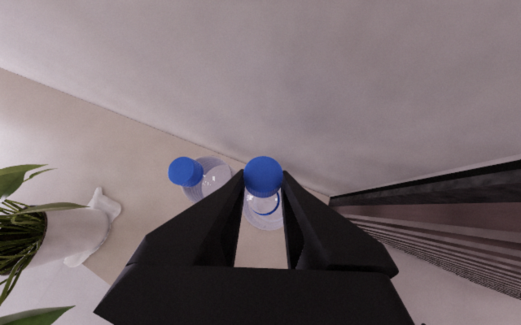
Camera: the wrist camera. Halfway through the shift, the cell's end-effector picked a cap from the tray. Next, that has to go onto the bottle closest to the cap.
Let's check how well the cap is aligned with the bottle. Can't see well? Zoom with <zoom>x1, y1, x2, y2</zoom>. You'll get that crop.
<zoom>210, 140, 320, 250</zoom>
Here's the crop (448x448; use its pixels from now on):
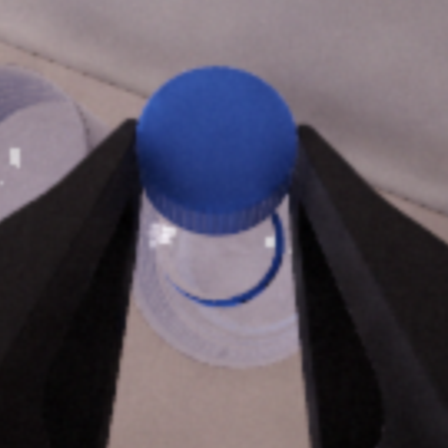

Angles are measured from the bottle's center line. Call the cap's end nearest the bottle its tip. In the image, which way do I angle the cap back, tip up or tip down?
Tip up

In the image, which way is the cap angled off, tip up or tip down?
Tip down

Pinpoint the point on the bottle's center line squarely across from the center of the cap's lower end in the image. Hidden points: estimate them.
(202, 232)

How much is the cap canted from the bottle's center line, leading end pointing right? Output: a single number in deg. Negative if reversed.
-7

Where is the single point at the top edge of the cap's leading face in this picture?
(215, 92)

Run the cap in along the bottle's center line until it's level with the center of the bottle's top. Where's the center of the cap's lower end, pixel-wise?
(225, 175)

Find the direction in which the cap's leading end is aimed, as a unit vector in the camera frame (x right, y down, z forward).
[0.00, 0.47, 0.88]

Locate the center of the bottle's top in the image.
(214, 237)

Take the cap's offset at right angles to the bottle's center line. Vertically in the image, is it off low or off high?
High

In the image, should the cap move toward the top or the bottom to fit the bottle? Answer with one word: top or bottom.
bottom

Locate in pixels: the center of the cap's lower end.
(215, 160)

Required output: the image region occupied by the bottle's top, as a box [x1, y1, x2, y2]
[155, 178, 273, 299]

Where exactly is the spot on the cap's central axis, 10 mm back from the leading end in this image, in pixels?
(216, 139)
